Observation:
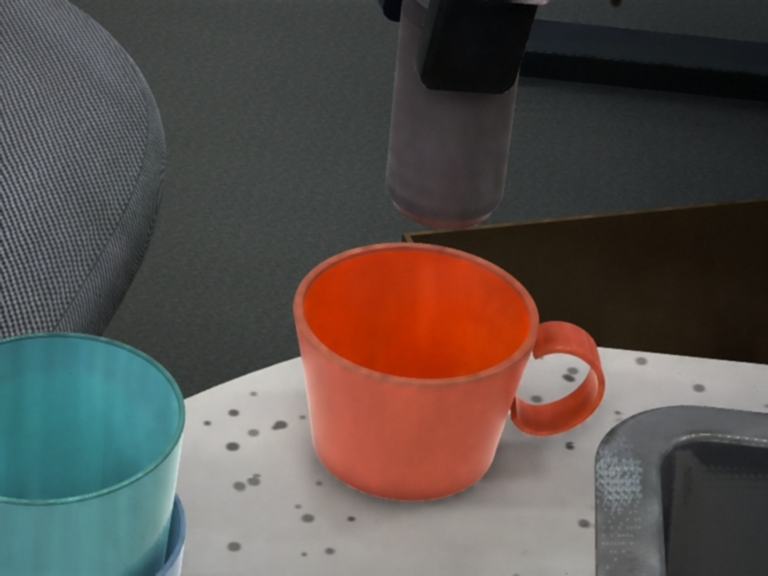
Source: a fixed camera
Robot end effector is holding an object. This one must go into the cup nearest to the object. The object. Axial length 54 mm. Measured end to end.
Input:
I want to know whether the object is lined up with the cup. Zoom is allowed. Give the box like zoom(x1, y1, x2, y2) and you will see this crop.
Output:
zoom(230, 50, 700, 520)
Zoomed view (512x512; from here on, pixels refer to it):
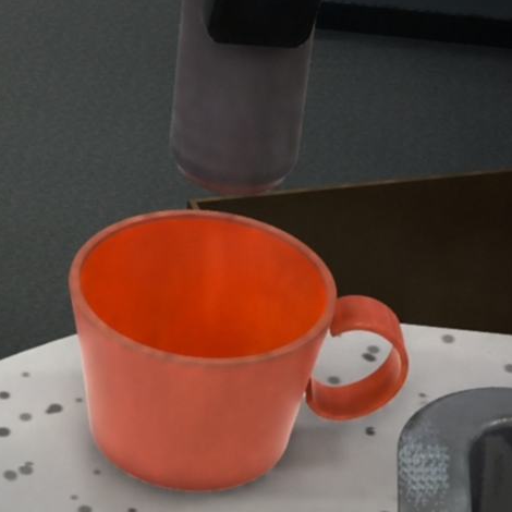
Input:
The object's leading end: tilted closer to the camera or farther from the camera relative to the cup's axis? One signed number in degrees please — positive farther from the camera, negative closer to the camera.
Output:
0.2
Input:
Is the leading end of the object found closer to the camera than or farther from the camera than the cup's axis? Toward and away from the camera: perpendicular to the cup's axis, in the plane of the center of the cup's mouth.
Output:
Farther
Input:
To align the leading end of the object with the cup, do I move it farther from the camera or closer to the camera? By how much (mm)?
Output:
Closer, 15.3 mm
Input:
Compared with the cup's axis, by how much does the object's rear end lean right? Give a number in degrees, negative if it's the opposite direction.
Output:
0.2
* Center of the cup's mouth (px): (203,282)
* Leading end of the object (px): (231,165)
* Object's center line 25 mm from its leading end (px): (242,65)
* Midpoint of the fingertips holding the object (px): (239,2)
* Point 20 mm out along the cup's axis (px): (211,204)
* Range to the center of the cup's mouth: 47.5 cm
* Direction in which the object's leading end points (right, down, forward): [-0.08, 0.82, 0.57]
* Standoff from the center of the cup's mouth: 20.8 mm
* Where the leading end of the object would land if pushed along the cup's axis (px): (223,244)
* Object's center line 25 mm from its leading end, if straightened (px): (242,64)
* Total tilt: 0.3°
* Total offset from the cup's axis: 15.7 mm
